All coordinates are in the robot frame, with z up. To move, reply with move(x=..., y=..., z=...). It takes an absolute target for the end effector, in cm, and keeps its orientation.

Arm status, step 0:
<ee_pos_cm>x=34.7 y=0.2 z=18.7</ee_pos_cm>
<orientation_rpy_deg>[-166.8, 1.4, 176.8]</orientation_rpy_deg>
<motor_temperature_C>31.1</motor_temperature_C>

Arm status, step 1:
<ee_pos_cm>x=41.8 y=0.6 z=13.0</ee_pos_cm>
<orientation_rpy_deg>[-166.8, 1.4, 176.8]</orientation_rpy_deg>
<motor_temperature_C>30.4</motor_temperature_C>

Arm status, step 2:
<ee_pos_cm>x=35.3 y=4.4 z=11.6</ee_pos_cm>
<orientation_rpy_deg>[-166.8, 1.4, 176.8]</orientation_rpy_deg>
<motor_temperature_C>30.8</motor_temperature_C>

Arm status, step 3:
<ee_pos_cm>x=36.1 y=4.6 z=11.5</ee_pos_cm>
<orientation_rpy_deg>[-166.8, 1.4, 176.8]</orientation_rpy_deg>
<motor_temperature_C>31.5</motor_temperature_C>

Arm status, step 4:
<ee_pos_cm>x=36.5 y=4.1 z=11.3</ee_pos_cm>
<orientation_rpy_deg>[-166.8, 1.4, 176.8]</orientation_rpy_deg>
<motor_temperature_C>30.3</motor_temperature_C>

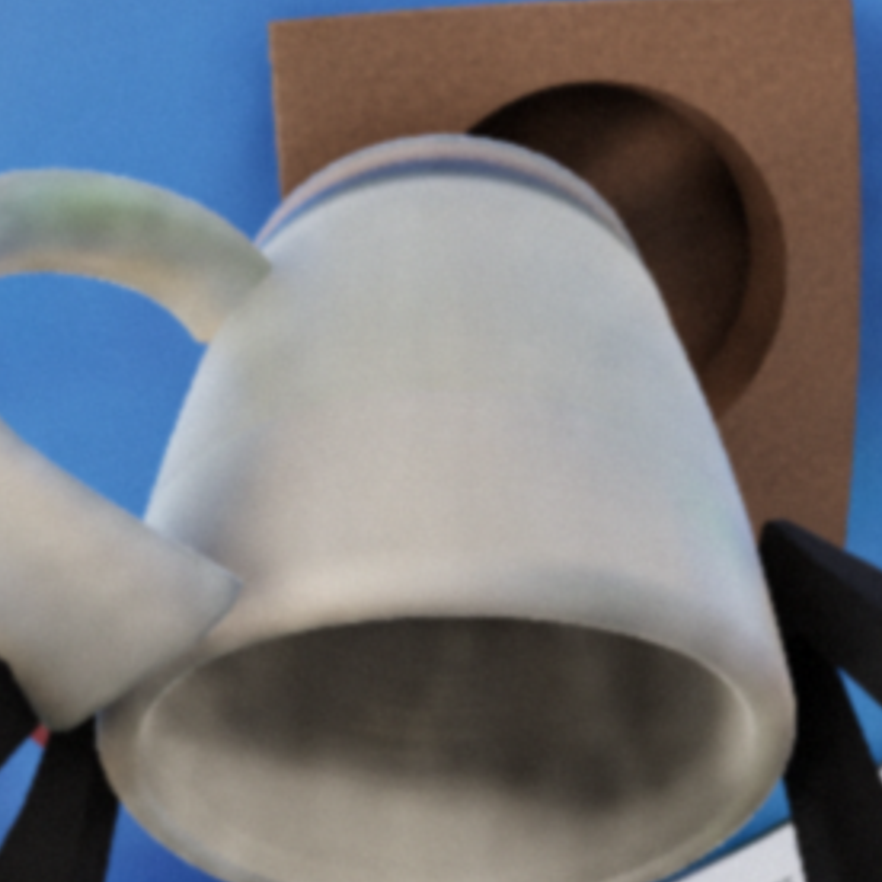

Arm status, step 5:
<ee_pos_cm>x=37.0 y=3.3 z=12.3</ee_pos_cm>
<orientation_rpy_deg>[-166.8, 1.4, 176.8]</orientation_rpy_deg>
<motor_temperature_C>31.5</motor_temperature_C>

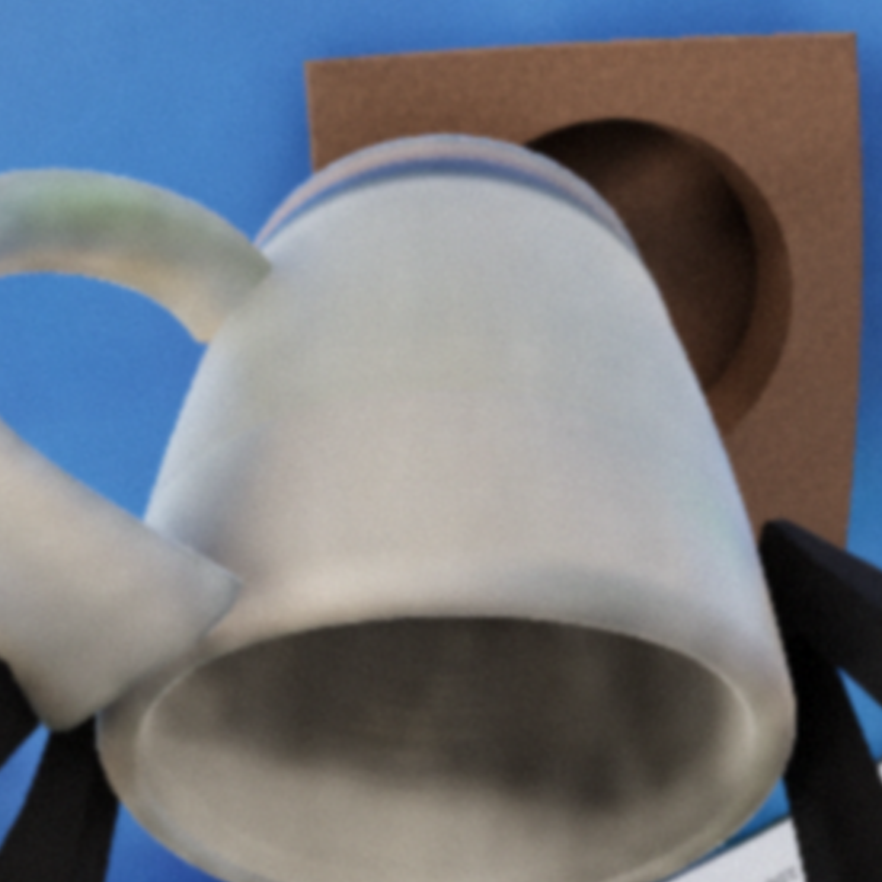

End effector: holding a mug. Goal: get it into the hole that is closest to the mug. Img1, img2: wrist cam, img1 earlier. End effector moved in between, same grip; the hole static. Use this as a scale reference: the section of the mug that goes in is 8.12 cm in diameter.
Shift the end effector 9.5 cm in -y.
move(x=37.0, y=-6.2, z=12.3)
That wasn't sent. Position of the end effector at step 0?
x=34.7 y=0.2 z=18.7
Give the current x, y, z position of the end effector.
x=37.0 y=3.3 z=12.3
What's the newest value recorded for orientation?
[-166.8, 1.4, 176.8]
